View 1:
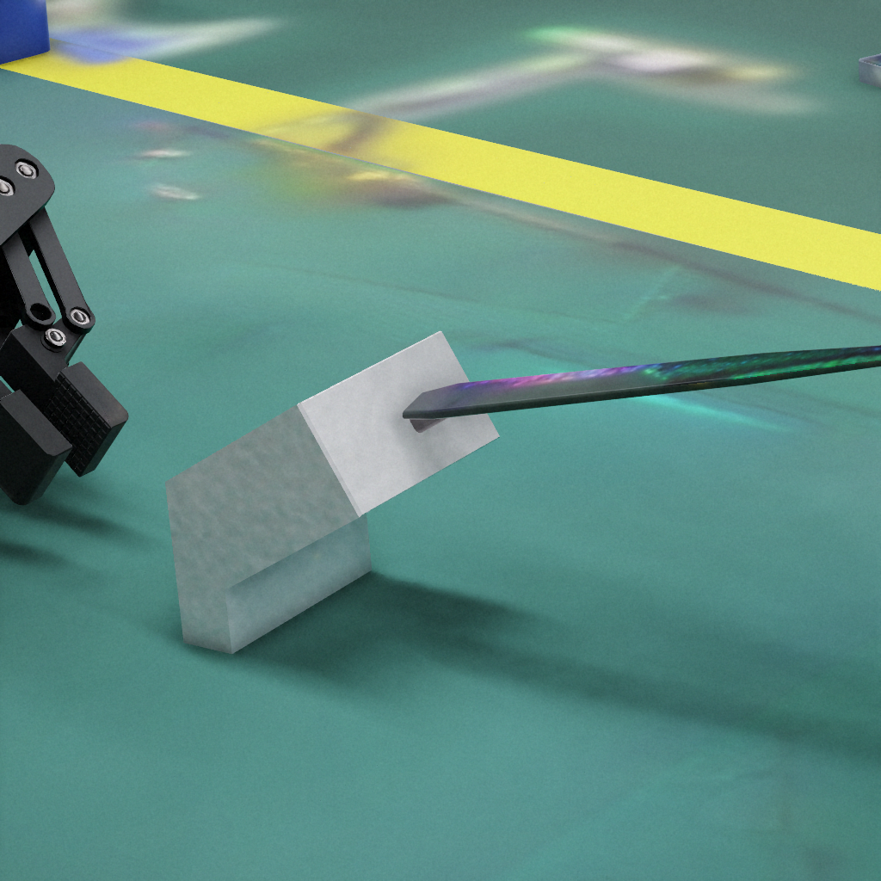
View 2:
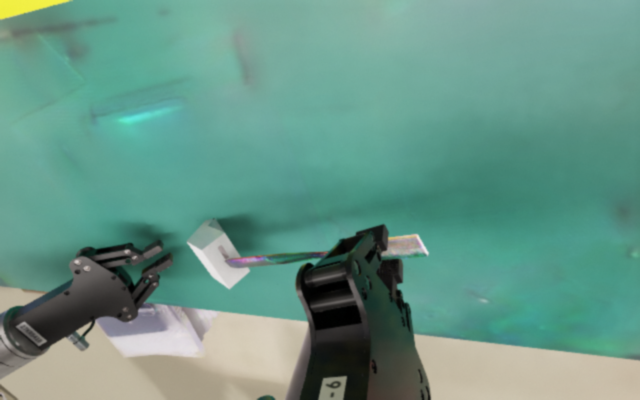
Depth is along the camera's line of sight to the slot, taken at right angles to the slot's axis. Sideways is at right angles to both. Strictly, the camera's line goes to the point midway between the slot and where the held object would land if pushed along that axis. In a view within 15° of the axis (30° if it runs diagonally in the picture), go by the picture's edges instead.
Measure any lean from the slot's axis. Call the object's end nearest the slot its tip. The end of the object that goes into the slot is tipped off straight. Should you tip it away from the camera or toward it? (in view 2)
away

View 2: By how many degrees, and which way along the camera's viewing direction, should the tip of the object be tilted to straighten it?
3° away from the camera

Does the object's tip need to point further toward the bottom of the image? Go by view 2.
No

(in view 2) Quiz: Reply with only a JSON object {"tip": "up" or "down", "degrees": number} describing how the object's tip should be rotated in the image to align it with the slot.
{"tip": "up", "degrees": 19}

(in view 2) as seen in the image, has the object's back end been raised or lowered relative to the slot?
it's been raised.

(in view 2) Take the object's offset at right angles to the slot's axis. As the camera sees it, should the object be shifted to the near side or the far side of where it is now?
the near side

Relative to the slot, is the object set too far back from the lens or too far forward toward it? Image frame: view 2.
Too far back from the lens, 7.8 mm.

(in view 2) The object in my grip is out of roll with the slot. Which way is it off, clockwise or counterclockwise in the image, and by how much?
Counterclockwise, by 10°.

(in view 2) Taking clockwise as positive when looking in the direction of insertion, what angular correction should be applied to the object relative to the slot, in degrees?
10°

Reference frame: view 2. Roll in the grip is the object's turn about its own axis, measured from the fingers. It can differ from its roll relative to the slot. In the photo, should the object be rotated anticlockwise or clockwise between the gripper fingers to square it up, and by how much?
It should be rotated 10° clockwise between the fingers.

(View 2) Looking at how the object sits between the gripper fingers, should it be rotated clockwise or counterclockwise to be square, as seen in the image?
Clockwise

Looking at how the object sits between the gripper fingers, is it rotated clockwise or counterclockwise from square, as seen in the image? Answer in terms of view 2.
Counterclockwise

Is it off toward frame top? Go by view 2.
No

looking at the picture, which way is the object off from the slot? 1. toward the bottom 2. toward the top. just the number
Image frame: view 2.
1
